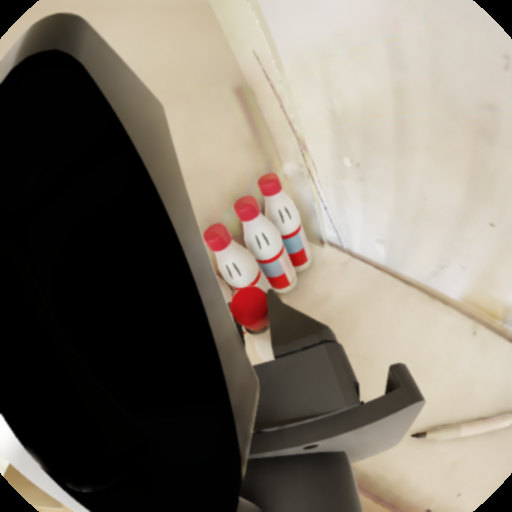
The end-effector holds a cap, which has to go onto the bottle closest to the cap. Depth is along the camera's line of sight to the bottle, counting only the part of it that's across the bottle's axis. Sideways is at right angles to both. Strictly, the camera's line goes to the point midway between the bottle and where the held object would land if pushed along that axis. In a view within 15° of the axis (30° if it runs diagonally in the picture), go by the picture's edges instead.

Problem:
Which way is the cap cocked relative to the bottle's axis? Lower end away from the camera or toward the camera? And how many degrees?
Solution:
Away, 10°

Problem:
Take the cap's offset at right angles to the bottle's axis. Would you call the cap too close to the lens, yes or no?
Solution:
No
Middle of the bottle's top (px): (258,319)
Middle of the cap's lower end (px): (255,310)
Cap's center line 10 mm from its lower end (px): (250,306)
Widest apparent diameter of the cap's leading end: 40 px
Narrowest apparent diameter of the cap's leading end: 36 px
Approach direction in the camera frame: [0.35, 0.60, 0.72]
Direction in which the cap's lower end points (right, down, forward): [0.28, 0.47, 0.84]
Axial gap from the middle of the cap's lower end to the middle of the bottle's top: 2.8 mm
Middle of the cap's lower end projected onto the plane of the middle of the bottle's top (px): (256,312)
